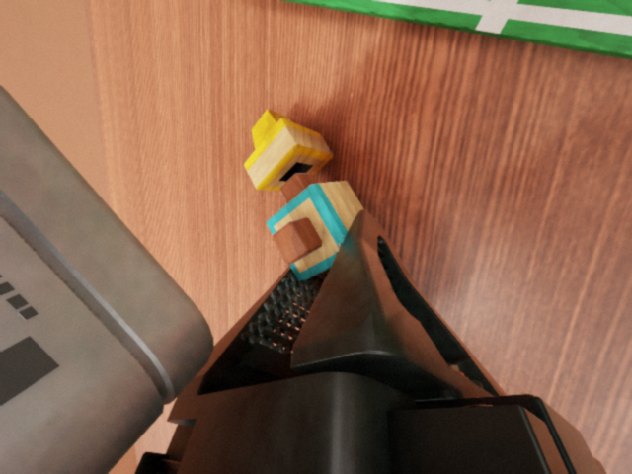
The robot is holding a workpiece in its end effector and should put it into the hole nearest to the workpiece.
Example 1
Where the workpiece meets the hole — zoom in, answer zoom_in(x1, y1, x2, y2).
zoom_in(240, 120, 390, 270)
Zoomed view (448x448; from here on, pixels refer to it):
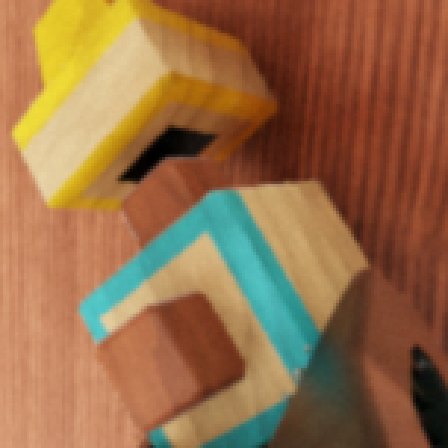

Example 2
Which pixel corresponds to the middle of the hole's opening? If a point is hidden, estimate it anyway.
[169, 158]

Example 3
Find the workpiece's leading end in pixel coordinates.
[163, 178]

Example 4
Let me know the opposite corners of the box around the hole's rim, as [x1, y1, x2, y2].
[114, 125, 221, 185]

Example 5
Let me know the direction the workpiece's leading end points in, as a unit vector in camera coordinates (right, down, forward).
[-0.50, -0.86, 0.07]

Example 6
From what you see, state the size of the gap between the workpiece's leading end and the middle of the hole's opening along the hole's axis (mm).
5.9 mm

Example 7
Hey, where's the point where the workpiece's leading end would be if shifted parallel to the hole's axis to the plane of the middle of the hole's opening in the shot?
[147, 147]

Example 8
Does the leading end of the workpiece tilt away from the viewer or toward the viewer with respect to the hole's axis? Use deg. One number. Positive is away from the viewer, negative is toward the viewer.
-6

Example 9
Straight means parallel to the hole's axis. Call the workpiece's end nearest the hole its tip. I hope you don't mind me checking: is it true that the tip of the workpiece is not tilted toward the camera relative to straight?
No

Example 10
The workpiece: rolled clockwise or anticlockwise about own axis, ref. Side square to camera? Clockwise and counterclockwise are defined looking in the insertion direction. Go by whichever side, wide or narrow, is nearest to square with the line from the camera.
Anticlockwise

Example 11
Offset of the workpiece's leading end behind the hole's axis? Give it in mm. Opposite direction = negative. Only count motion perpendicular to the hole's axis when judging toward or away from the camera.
-7.1

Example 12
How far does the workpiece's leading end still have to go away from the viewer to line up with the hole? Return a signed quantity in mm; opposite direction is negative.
7.1
